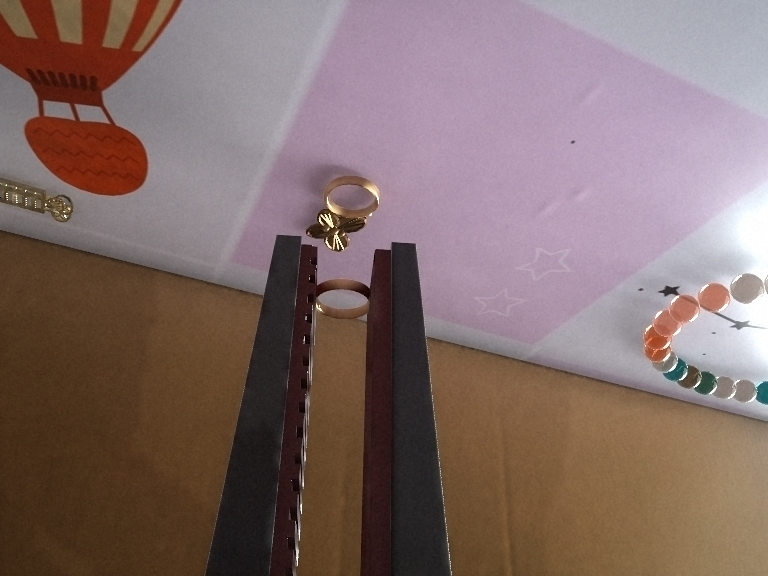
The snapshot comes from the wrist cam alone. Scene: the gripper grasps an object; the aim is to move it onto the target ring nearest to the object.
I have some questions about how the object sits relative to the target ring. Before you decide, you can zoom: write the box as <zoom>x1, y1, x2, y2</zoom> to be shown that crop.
<zoom>250, 140, 430, 320</zoom>
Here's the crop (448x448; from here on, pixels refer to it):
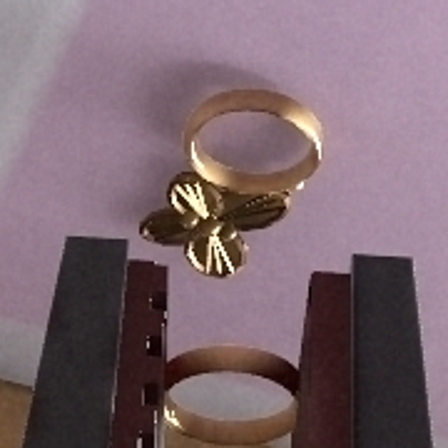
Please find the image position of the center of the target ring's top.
x=256, y=154
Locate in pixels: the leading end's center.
x=227, y=385
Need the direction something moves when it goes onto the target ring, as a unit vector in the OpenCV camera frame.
[0.04, -0.84, 0.55]
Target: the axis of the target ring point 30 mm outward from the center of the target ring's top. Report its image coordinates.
x=232, y=445
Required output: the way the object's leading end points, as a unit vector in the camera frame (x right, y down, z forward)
[0.01, -0.84, 0.54]
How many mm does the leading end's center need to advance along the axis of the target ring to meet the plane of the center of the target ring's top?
24 mm
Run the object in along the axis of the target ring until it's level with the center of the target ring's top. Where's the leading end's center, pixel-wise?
x=247, y=155
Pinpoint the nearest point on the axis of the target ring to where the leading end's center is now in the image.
x=237, y=384
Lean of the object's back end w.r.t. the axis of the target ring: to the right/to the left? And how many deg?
Right, 1°
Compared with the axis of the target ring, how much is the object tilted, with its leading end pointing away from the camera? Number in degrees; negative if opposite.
0
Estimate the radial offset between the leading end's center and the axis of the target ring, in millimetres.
1 mm
